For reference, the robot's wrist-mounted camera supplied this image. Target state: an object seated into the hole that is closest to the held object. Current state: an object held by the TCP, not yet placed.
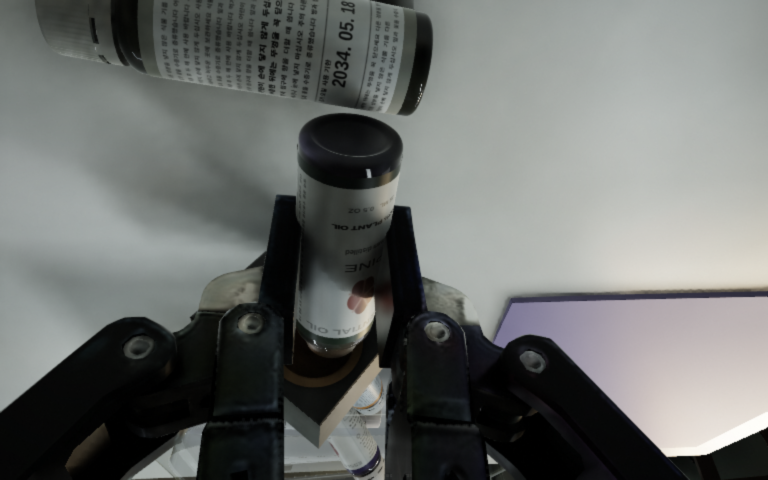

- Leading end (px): (331, 336)
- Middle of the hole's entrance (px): (315, 340)
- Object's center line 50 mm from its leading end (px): (344, 207)
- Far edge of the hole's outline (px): (317, 305)
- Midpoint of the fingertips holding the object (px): (340, 227)
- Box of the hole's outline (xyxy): [275, 306, 353, 377]
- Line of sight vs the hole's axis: 24°
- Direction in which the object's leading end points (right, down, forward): [-0.13, 0.76, 0.63]
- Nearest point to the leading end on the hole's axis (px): (315, 335)
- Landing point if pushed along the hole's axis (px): (331, 341)
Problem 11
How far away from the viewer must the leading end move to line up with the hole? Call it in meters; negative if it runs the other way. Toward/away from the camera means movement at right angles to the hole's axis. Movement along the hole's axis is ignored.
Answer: 0.0002
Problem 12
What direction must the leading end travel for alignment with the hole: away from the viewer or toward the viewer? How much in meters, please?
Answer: Away, 0.0002 m
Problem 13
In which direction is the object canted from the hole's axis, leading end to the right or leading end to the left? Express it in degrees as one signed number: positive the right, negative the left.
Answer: -1
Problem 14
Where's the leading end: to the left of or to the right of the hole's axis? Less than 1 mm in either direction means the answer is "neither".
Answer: Right
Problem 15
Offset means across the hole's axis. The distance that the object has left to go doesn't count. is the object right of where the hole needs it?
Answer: yes
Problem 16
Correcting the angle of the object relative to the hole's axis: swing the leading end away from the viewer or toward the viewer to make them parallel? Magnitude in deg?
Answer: Away, 15°
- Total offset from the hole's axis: 0.0050 m
